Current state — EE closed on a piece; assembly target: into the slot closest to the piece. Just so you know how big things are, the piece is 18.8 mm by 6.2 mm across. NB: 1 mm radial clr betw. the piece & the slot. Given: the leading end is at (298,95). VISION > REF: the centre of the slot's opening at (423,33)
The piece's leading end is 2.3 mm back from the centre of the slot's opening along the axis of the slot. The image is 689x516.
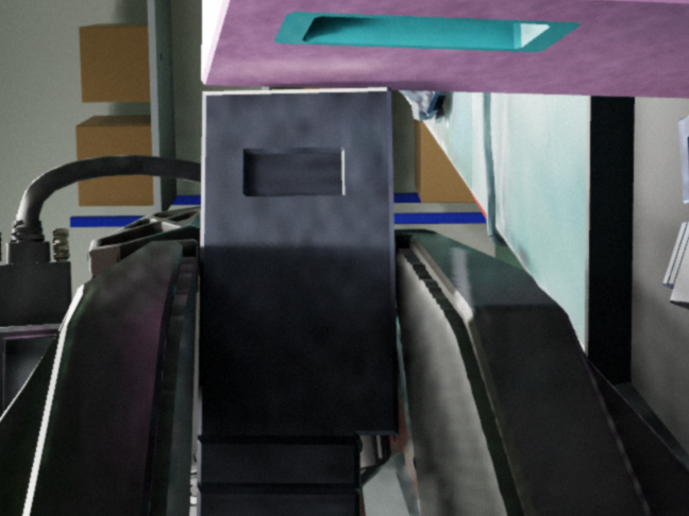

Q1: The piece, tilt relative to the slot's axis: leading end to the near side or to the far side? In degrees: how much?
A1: 0°
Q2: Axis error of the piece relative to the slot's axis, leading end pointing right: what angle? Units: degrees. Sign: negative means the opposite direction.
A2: 0
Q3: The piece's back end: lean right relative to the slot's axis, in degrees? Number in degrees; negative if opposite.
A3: 0
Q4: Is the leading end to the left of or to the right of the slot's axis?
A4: Left
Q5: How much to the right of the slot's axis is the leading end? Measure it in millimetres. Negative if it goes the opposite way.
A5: -11.9
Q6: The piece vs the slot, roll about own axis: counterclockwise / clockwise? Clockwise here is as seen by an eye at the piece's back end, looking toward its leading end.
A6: Counterclockwise
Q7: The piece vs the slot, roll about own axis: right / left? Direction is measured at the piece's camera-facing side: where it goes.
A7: Left
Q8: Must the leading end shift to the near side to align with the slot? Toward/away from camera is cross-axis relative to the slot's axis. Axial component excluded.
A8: Yes
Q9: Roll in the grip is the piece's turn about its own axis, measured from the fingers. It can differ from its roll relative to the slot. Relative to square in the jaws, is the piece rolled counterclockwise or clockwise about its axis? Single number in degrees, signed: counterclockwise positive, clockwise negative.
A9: 8
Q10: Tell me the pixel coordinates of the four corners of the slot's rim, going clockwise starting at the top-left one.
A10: (315,15), (552,24), (519,49), (300,41)
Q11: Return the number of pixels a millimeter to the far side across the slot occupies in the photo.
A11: 3.1
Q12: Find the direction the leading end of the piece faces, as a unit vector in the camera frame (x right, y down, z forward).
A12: [0.00, -0.98, 0.20]
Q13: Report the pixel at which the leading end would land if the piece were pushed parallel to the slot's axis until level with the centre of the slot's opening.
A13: (298,73)
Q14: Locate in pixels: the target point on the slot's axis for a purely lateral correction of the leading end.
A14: (424,58)
